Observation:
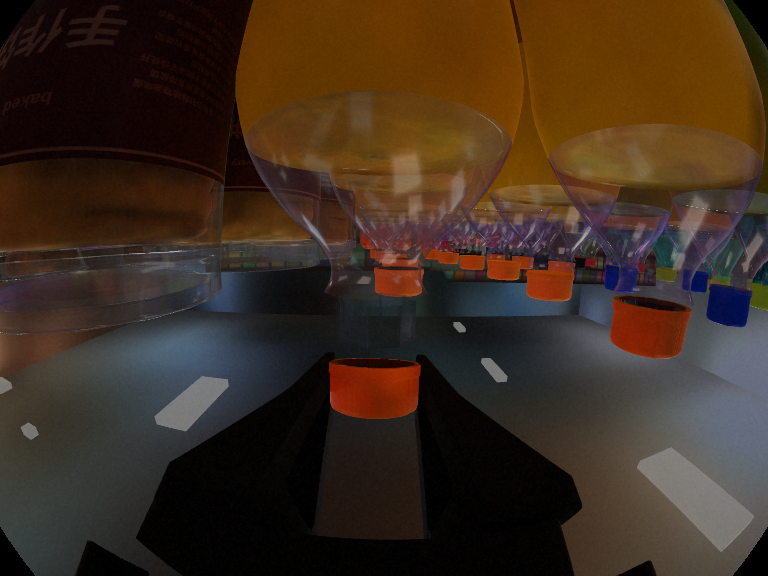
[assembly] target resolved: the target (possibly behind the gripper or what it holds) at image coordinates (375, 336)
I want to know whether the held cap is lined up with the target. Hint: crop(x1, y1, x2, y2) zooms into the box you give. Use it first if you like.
crop(290, 270, 450, 430)
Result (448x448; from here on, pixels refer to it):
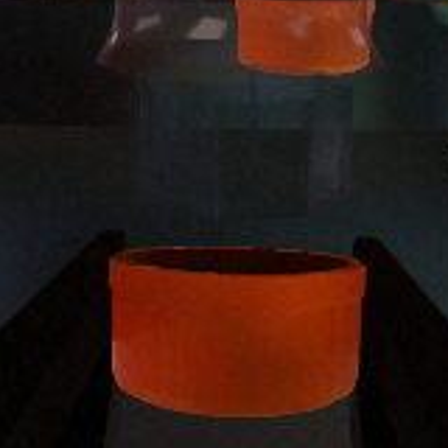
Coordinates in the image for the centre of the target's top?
[238, 185]
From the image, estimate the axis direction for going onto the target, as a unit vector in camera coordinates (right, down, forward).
[0.02, -0.99, -0.15]
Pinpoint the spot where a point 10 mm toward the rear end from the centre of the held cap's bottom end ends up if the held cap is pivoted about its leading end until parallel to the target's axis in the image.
[237, 332]
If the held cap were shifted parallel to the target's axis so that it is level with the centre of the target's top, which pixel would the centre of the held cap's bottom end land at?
[238, 185]
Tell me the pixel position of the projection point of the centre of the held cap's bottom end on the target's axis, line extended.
[237, 260]
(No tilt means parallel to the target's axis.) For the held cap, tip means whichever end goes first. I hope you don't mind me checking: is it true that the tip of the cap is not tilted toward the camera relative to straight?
Yes
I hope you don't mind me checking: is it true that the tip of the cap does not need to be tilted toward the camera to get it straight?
No
